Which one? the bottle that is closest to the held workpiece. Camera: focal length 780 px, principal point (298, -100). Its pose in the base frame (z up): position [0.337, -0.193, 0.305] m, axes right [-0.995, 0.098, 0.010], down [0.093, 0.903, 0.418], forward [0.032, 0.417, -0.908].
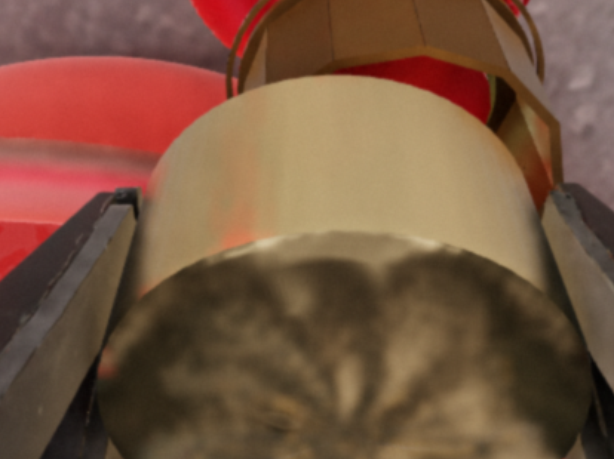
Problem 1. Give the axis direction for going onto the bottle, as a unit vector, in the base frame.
[0.00, 0.00, -1.00]
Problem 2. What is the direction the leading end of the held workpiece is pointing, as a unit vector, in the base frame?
[-0.02, 0.00, -1.00]
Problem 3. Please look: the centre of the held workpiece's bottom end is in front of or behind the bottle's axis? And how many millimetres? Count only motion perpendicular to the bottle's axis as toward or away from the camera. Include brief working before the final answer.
Leading end at (335, 228), bottle at (402, 181)
Gap along the axis ≈ 5.3 mm
Pushed straight on, it lands at (333, 195)
Its miss has a component of 7.0 px away from the viewer
Scale that way ≈ 5.83 px/mm
Offset = 7.0 / 5.83 = 1.2 mm
Final answer: behind, 1.2 mm
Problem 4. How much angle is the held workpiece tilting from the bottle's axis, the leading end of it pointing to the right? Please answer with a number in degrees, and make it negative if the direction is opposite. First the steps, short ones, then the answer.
Leading end at (335, 228)
20 mm back along its center line: (341, 389)
If it were straight, that would be at (346, 388)
The difference has a component of 4.6 px to the left
At about 10.0 px/mm, that's 4.6 / 10.0 = 0.5 mm
Its rear end leans asin(0.5 / 20) = 1° that way, so its leading end points to the right
Final answer: 1
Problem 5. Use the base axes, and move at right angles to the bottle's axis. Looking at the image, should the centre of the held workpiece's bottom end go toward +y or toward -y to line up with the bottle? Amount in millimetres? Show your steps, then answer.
Move to the right ≈ 9.1 mm, along [-1.00, -0.03, 0.00]
Move away from the viewer ≈ -1.2 mm, along [-0.03, 1.00, 0.00]
y: 9.1 × -0.03 + -1.2 × 1.0 = -1.5 mm
Final answer: -y, 1.5 mm
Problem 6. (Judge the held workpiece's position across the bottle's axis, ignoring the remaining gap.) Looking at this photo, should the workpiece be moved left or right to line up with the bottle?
It should be moved right.
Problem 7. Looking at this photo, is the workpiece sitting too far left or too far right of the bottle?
It's sitting too far left.
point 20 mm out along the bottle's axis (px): (428, 323)
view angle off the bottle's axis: 45 degrees
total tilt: 1 degree
